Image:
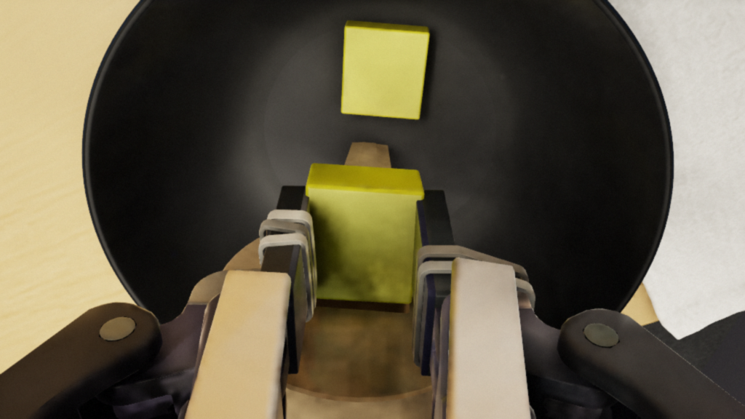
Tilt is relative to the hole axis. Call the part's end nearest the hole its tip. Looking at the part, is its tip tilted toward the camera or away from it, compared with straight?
toward
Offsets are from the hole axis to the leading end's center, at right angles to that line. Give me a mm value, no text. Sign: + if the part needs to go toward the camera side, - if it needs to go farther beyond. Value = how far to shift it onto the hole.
-2
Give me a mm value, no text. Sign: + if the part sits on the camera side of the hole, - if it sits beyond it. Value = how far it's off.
2
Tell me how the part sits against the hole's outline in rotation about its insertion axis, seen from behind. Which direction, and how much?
Counterclockwise, 2 degrees
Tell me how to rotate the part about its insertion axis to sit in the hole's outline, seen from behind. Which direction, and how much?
Clockwise, 2 degrees
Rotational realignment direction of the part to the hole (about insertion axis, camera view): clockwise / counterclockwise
clockwise
